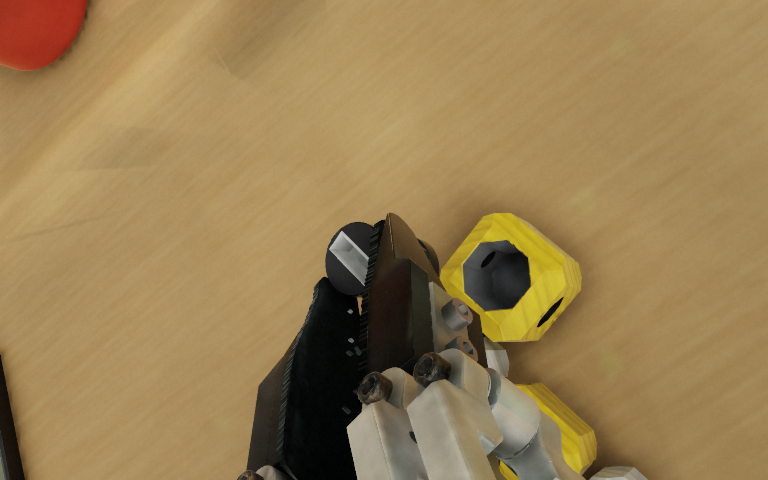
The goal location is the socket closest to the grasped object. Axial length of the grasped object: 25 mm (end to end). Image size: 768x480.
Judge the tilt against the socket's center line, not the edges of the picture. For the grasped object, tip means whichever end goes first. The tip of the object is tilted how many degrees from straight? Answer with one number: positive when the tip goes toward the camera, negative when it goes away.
+10°
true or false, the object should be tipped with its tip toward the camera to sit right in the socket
false
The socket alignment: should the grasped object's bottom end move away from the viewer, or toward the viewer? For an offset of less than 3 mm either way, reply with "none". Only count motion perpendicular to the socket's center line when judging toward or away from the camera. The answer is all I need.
toward
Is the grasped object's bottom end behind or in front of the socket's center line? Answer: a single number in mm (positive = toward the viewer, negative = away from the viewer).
-16.1
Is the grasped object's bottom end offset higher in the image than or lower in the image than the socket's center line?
lower
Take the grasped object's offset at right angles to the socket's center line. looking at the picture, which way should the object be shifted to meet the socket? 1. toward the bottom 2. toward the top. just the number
2
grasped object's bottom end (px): [414, 271]
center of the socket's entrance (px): [495, 275]
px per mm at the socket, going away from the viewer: 3.7
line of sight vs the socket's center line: 18°
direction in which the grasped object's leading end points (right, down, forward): [0.57, 0.15, 0.81]
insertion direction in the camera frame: [0.42, 0.12, 0.90]
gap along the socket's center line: 14.8 mm
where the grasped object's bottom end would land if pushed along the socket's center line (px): [435, 276]
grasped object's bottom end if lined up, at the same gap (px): [477, 270]
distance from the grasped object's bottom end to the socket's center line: 16.6 mm
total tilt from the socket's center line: 10°
